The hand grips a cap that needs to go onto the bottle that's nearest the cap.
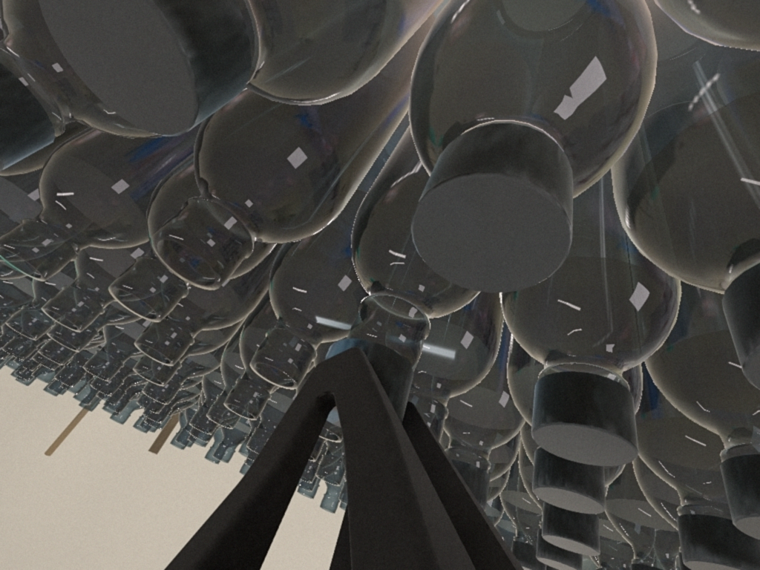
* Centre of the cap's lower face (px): (370, 365)
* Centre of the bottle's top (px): (378, 359)
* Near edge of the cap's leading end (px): (378, 343)
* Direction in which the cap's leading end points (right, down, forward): [0.27, -0.72, 0.64]
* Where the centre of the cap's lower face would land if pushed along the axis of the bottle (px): (374, 354)

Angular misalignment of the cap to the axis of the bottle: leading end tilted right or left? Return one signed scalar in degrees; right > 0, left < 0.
-3

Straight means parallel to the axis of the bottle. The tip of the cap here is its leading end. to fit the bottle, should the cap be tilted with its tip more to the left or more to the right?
right

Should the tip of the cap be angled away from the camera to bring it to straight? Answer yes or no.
no

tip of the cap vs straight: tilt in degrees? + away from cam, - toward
+3°

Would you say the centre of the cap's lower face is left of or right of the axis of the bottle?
Left

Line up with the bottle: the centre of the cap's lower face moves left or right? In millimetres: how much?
Right, 1.7 mm

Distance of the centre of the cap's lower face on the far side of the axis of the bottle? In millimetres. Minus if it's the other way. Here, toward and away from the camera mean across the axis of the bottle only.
-2.4

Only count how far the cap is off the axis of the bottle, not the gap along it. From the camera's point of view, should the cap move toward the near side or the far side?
Toward the far side.
